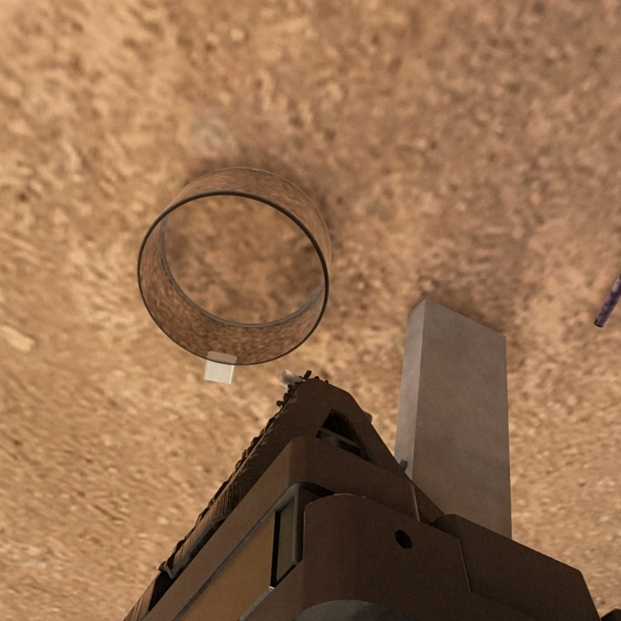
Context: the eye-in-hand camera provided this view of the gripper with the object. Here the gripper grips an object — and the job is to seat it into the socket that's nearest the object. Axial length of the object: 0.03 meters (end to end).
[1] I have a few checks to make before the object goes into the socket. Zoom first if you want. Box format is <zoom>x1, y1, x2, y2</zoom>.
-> <zoom>310, 370, 440, 500</zoom>
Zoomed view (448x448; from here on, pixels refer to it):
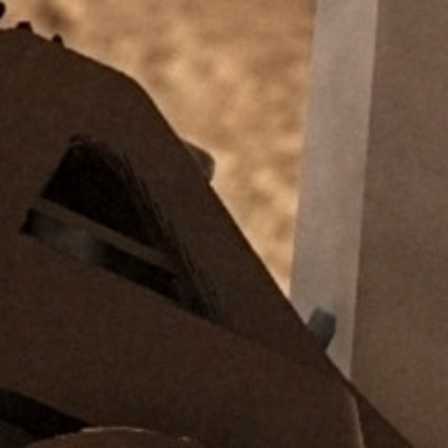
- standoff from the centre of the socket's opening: 14.6 mm
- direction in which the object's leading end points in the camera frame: [0.85, 0.48, 0.23]
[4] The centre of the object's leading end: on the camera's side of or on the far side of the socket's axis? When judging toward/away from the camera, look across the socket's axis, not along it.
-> far side
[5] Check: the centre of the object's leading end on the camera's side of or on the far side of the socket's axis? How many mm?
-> far side, 1.3 mm
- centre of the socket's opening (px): [319, 331]
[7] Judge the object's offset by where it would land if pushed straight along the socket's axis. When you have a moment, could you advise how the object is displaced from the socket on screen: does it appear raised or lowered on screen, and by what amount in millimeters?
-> Raised, 8.3 mm
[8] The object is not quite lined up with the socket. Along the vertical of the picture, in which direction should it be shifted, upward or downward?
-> Downward
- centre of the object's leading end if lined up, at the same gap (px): [174, 273]
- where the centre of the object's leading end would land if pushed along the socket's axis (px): [345, 237]
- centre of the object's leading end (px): [203, 178]
